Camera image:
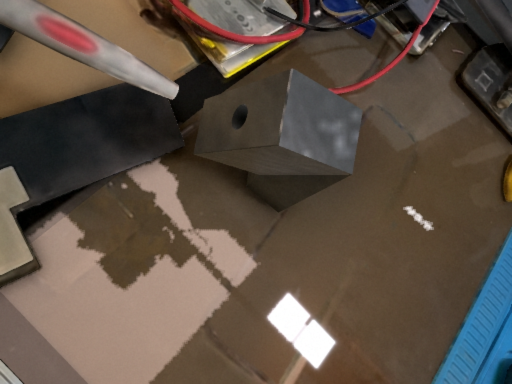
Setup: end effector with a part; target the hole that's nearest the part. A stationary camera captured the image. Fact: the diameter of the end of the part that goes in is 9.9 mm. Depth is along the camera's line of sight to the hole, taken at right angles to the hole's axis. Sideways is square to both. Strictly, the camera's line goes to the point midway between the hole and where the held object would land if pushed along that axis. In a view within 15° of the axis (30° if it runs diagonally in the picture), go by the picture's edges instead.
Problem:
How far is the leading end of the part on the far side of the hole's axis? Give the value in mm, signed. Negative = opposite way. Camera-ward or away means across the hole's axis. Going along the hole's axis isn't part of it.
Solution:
4.3
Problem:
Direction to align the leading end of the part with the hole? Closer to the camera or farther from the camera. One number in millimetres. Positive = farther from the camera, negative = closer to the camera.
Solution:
-4.3
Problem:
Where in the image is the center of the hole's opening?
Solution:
[239, 116]
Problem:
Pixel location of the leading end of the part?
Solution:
[174, 92]
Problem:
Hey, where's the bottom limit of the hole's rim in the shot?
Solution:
[234, 129]
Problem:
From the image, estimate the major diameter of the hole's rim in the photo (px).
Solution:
27 px
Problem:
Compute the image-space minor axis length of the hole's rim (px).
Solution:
14 px
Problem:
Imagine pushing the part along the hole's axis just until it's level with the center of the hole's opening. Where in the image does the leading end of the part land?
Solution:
[234, 116]
